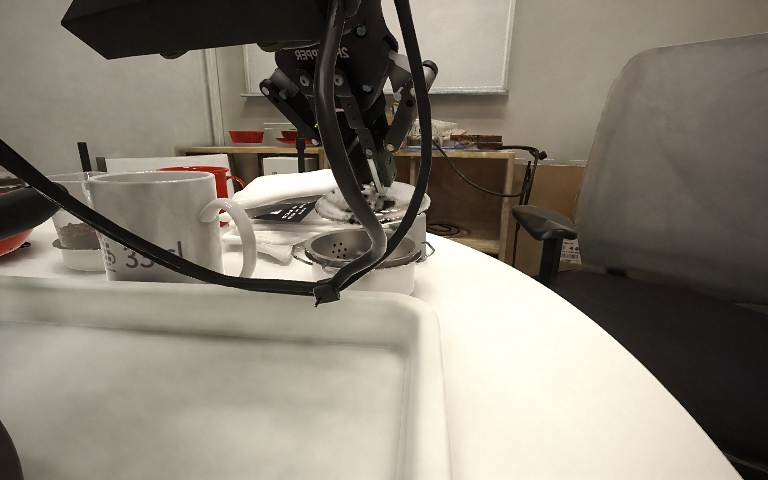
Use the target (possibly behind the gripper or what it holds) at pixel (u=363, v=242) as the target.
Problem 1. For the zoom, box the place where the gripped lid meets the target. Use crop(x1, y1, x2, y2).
crop(260, 110, 490, 340)
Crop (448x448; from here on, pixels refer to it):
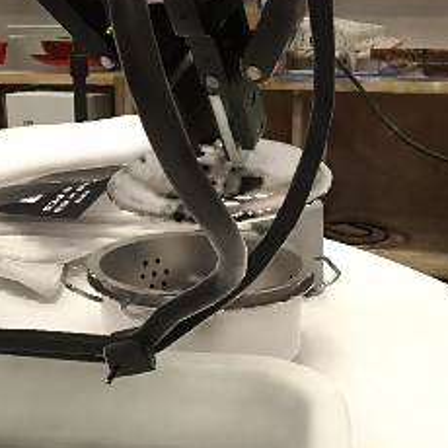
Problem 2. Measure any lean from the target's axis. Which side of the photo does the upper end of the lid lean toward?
The left.
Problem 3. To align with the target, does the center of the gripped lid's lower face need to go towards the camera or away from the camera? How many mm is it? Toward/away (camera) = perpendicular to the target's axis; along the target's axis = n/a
Hard to tell from this view: probably between 6 mm towards and 7 mm away. I'd look again from closer, or from another side.
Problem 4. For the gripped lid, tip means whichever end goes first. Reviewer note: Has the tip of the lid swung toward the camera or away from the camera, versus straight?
The tip has swung 10° away from the camera.
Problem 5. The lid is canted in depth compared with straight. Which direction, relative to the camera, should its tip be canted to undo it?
Toward the camera
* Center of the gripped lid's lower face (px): (219, 180)
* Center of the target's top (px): (202, 258)
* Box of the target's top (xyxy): [86, 230, 315, 296]
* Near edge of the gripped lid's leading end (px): (222, 225)
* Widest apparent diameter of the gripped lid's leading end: 226 px
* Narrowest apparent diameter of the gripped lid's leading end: 78 px
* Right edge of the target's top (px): (315, 259)
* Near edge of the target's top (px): (200, 296)
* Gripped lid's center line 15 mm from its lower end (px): (218, 147)
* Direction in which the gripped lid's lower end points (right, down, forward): [0.04, 0.90, 0.44]
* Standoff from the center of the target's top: 34 mm
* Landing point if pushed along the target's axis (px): (219, 256)
